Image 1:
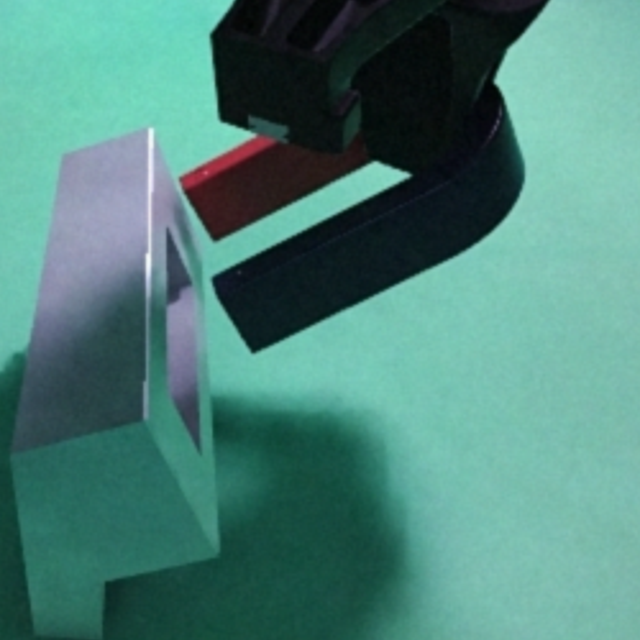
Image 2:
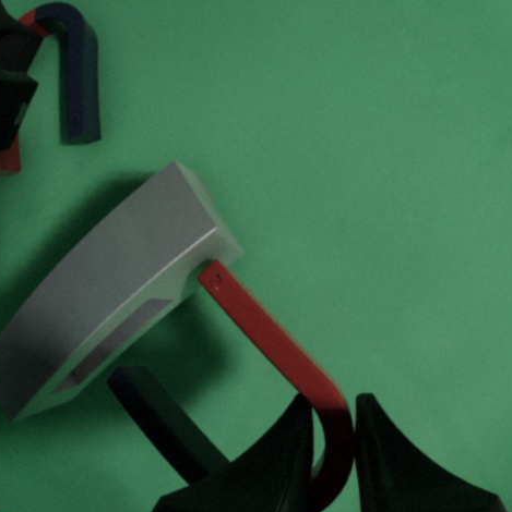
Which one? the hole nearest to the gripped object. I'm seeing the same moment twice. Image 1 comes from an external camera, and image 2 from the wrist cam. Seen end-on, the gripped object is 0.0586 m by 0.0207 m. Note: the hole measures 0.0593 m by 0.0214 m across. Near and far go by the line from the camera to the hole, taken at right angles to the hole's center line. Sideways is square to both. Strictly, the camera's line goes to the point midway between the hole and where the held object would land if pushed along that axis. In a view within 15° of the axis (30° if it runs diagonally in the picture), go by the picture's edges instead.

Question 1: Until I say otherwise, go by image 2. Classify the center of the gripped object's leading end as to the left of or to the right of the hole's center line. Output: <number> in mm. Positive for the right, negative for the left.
+24

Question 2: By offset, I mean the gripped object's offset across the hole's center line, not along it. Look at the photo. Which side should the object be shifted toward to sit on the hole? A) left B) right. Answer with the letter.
A

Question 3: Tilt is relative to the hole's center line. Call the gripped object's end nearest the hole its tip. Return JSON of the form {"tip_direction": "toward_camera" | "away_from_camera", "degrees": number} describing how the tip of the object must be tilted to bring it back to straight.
{"tip_direction": "toward_camera", "degrees": 10}

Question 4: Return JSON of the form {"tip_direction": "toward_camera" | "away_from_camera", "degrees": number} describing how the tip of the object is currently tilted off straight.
{"tip_direction": "away_from_camera", "degrees": 10}

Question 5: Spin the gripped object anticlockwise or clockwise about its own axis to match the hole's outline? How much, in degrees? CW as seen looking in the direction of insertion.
0°
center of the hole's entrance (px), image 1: [182, 330]
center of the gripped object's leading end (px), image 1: [210, 259]
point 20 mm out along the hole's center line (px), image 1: [264, 308]
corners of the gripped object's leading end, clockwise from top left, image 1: [177, 175], [209, 228], [250, 358], [213, 299]
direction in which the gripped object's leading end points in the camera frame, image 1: [-0.88, 0.45, 0.15]
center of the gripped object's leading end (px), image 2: [167, 324]
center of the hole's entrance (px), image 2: [107, 347]
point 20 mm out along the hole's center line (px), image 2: [136, 393]
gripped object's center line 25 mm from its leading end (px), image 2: [211, 378]
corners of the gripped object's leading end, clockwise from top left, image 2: [214, 257], [233, 271], [133, 377], [103, 381]
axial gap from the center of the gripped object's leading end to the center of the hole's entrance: 8 mm
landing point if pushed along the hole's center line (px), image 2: [155, 306]
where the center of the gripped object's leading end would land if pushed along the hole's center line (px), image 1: [181, 267]
